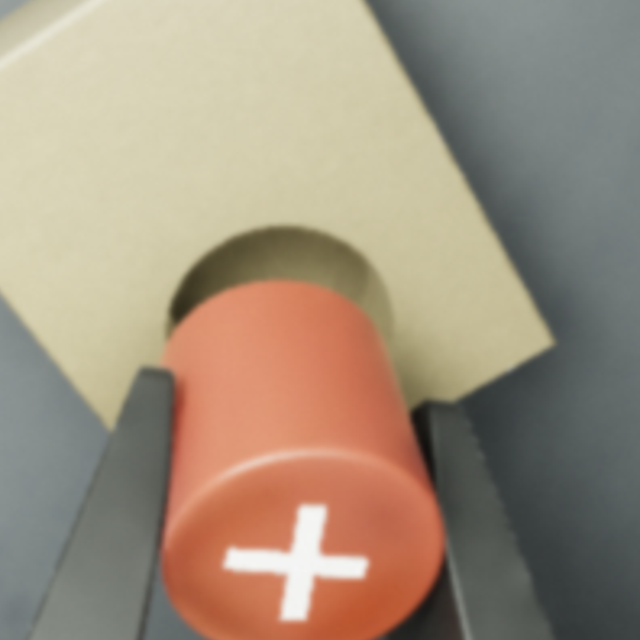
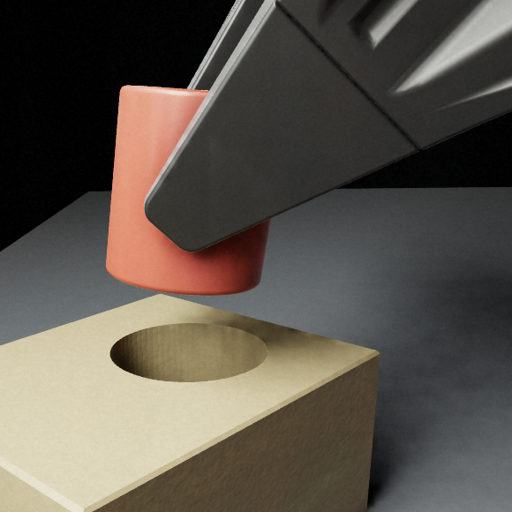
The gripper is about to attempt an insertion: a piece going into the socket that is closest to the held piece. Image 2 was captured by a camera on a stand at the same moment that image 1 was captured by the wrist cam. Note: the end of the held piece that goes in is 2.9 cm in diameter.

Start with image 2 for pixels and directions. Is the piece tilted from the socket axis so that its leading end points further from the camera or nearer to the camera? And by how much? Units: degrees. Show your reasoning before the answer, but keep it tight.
If it were straight, the piece would be seen about 74° from end-on
It's seen about 77° from end-on
Its tail end leans 77 - 74 = 3° further from the camera, so its leading end points nearer to the camera
Answer: 3° nearer
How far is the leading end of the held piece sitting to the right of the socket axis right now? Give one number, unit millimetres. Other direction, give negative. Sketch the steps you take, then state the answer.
Leading end at (182,276), socket at (188,349)
Gap along the axis ≈ 15.8 mm
Pushed straight in, it lands at (184,355)
Its miss has a component of 4.2 px to the left
Scale that way ≈ 5.18 px/mm
Offset = 4.2 / 5.18 = 0.8 mm
Answer: -0.8
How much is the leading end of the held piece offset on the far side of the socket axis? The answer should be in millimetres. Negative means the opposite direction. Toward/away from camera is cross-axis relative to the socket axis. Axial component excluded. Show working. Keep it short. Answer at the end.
Image 2: leading end at (182,276), socket at (188,349)
Image 1: leading end at (273,377), socket at (280,333)
Let g be the gap along the axis, d the offset away from image 2's camera, and s the offset to the right in image 2
s ≈ -0.8 mm
In image 2 it looks 13.5 mm out along the axis: 0.93 g + 0.37 d = 13.5
In image 1 it looks -2.2 mm across the axis (right is positive): 0.87 d - 0.5 s = -2.2
Solving: g = 15.7 mm, d = -3.0 mm
Answer: -3.0
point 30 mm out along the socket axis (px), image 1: (312,448)
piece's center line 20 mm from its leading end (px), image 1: (295,482)
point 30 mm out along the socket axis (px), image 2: (186,195)
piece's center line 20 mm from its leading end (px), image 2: (194,165)
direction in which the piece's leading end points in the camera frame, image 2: [-0.07, 0.94, 0.32]
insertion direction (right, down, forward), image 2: [0.04, 0.94, 0.35]
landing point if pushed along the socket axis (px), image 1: (260,323)
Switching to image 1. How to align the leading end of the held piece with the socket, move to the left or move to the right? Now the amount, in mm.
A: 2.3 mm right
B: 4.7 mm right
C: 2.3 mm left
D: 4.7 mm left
A
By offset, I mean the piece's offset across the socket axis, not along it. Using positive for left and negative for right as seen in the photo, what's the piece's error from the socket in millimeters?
+2.3 mm
